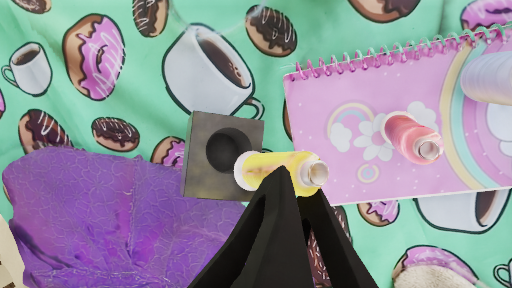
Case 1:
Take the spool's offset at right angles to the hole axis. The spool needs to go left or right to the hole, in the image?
Left
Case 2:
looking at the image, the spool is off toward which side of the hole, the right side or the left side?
the right side
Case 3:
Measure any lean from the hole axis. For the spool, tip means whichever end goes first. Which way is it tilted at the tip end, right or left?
left
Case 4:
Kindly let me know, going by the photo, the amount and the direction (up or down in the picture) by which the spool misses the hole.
Down, 11.6 mm
